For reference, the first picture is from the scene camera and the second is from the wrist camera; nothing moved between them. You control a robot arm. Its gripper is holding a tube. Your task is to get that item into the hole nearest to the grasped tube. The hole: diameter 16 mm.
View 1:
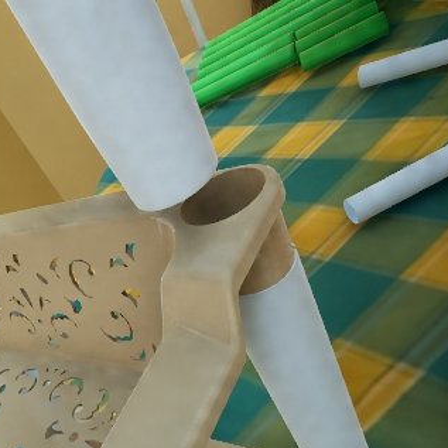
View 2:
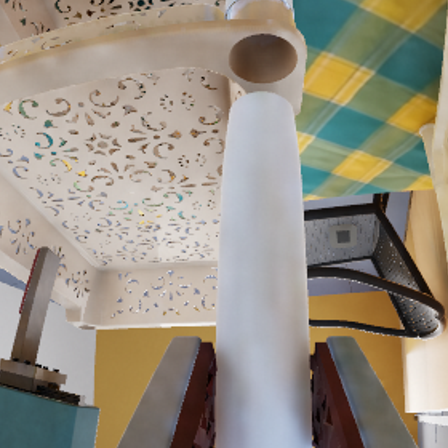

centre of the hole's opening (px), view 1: (220, 196)
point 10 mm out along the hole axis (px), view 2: (263, 86)
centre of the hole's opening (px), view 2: (262, 59)
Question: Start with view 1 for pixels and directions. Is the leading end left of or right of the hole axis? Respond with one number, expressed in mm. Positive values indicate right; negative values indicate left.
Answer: -6
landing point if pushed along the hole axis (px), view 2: (261, 85)
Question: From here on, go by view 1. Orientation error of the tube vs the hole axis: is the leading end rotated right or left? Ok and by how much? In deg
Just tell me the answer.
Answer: 0°
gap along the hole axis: 10 mm
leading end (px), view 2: (261, 112)
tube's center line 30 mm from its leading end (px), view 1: (81, 2)
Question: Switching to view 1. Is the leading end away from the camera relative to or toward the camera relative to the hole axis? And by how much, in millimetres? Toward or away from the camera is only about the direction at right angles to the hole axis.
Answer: toward, 7 mm
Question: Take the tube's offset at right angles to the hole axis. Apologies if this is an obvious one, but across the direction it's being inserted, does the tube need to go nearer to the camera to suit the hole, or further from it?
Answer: further
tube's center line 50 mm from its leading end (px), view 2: (262, 310)
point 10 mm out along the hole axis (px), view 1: (199, 151)
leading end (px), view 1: (175, 182)
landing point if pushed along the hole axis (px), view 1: (199, 228)
